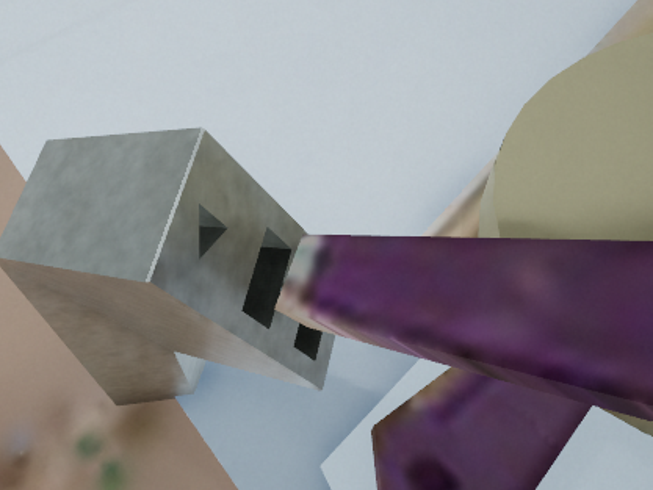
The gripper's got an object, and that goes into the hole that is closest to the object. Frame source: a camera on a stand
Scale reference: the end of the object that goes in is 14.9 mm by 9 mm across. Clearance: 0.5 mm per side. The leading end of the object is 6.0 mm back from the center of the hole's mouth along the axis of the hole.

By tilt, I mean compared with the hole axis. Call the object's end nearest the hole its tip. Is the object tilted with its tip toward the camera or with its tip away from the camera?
It's tilted 12.8° with its tip away from the camera.
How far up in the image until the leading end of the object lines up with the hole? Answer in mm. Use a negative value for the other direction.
-0.4
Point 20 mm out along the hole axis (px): (380, 293)
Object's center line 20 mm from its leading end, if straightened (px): (425, 296)
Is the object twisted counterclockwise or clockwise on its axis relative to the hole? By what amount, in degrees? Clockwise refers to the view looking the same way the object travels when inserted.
1.7° counterclockwise
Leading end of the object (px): (303, 280)
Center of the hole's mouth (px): (268, 278)
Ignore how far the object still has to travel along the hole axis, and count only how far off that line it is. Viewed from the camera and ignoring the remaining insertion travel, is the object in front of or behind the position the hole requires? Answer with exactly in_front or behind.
behind
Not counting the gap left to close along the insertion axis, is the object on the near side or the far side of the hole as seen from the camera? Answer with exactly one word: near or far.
far
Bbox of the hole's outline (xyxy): [241, 226, 291, 329]
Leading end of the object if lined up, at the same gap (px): (298, 282)
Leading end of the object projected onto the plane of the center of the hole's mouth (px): (272, 276)
